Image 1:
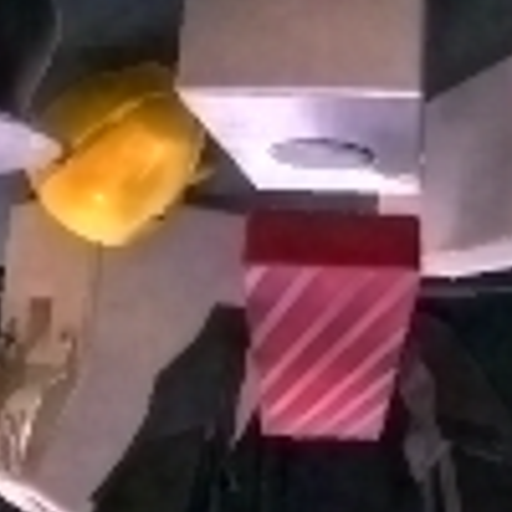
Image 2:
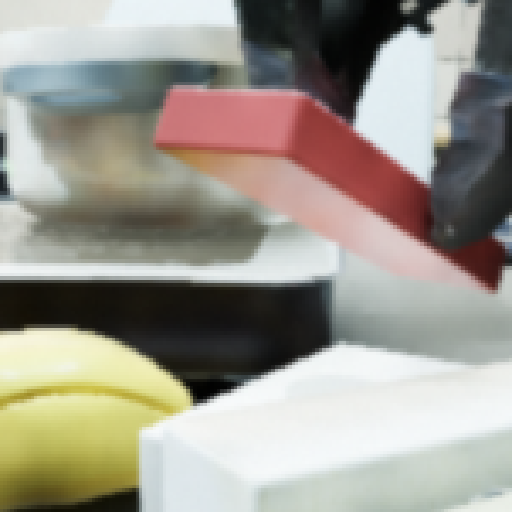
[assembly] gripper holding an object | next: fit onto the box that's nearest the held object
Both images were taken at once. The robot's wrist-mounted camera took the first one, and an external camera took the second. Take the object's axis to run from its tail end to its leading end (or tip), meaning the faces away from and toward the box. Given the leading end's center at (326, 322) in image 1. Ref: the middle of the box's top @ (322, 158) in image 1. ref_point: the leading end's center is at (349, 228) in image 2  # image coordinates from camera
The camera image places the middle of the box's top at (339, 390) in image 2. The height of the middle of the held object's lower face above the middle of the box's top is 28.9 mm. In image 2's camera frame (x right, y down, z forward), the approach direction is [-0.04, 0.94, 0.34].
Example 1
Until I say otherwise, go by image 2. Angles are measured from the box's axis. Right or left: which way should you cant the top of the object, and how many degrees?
Left, 12 degrees

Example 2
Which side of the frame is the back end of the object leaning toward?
Right

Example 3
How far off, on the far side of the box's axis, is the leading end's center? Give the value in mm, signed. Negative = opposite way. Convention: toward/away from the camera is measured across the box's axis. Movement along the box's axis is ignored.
-3.4

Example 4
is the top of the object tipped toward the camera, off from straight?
no

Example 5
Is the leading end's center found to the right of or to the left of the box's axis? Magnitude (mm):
0.5 mm right
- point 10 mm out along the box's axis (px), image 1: (319, 213)
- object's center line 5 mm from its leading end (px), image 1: (326, 348)
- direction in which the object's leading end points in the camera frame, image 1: [0.02, -0.89, 0.46]
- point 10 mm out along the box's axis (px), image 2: (341, 334)
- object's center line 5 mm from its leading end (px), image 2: (357, 199)
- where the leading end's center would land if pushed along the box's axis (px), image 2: (342, 396)
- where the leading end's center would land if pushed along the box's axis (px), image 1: (334, 162)

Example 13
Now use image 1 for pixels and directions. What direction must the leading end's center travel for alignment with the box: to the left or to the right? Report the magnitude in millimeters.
2.3 mm left

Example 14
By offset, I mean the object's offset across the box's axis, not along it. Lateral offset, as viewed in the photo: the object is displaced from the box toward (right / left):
Right
